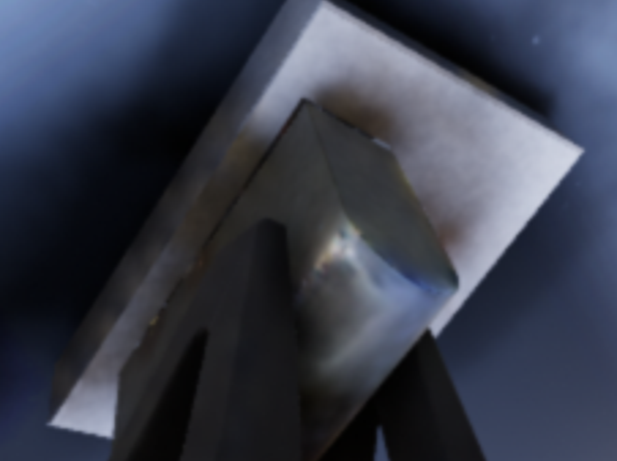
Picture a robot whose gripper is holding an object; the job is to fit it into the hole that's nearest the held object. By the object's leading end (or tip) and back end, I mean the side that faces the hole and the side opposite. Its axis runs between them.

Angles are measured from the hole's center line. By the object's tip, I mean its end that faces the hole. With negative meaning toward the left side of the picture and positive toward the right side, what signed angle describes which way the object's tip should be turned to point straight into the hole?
-4°
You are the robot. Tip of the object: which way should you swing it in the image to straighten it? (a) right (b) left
b
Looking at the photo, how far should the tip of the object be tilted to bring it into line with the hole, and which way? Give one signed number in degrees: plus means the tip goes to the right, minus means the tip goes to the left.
-4°
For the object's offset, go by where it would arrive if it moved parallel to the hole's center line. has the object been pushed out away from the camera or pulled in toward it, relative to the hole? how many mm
pulled in toward the camera, 2.4 mm
